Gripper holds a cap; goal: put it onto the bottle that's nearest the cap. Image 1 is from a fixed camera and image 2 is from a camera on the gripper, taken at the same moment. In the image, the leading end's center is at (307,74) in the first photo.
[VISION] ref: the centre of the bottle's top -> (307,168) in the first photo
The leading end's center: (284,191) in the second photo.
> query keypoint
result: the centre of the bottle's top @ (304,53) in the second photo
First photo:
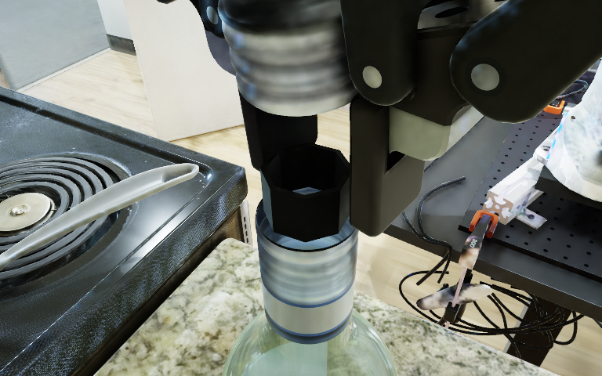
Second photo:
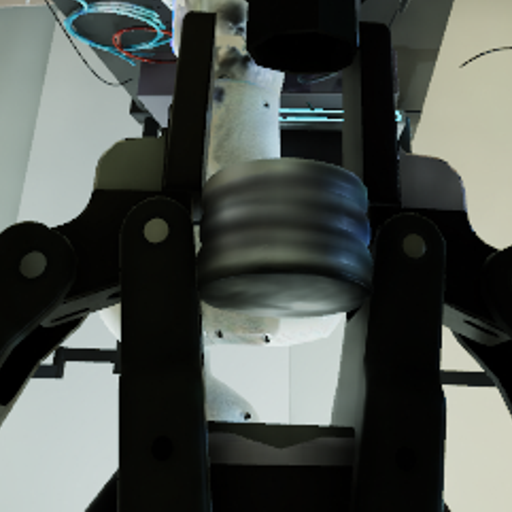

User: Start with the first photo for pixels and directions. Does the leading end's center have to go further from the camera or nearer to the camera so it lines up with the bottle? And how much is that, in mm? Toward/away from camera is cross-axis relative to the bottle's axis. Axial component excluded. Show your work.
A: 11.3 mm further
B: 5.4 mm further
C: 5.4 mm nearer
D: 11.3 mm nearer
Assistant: The first photo: leading end at (307,74), bottle at (307,168)
The second photo: leading end at (284,191), bottle at (304,53)
Let g be the gap along the axis, d the offset away from the first photo's camera, and s the offset to the right in the first photo
s ≈ 0.3 mm
In the first photo it looks 19.9 mm out along the axis: 0.8 g + 0.6 d = 19.9
In the second photo it looks -3.4 mm across the axis (right is positive): 0.59 d - 0.81 s = -3.4
Solving: g = 28.9 mm, d = -5.4 mm
Final answer: B
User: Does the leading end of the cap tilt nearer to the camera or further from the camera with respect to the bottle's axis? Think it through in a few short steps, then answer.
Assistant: Leading end at (307,74)
10 mm back along its center line: (301,30)
If it were straight, that would be at (306,27)
The difference has a component of 2.3 px nearer to the camera
At about 1.85 px/mm, that's 2.3 / 1.85 = 1.2 mm
Its tail end leans asin(1.2 / 10) = 7° that way, so its leading end points further from the camera
Final answer: Further
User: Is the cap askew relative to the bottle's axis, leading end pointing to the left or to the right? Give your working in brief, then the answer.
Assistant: Leading end at (307,74)
10 mm back along its center line: (301,30)
If it were straight, that would be at (306,27)
The difference has a component of 5.6 px to the left
At about 5.08 px/mm, that's 5.6 / 5.08 = 1.1 mm
Its tail end leans asin(1.1 / 10) = 6° that way, so its leading end points to the right
Final answer: Right
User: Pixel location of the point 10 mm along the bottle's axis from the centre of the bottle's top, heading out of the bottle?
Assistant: (306,135)
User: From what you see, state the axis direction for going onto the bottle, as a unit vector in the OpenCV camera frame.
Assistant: [0.02, 0.78, 0.63]
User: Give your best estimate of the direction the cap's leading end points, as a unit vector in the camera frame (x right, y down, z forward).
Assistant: [0.13, 0.69, 0.72]
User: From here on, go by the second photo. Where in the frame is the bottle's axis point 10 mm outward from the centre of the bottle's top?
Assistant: (303,100)
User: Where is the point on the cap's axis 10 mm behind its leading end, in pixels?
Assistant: (284,247)
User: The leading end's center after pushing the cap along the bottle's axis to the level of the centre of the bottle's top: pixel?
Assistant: (287,45)
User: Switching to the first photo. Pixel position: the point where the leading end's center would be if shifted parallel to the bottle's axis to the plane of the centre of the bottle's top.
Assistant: (308,181)
